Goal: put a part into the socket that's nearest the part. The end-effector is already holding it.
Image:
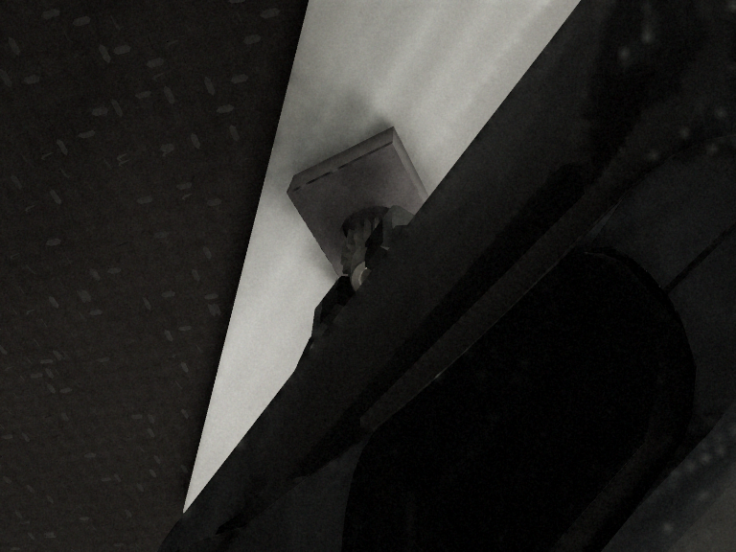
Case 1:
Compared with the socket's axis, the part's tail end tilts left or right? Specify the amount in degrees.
right, 2°
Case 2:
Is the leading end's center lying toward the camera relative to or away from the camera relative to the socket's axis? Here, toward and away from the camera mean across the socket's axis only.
away
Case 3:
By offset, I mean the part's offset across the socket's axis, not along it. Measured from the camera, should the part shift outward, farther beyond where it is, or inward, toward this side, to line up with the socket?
Inward
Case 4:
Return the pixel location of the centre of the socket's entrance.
[375, 239]
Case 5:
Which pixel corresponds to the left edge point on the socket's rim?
[339, 236]
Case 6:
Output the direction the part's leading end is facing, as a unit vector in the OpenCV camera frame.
[0.02, -0.51, 0.86]
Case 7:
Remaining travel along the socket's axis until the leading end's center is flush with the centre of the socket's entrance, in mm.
1 mm
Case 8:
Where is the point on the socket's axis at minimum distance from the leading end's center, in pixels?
[375, 240]
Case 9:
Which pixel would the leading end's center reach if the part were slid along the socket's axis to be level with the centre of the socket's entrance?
[376, 246]
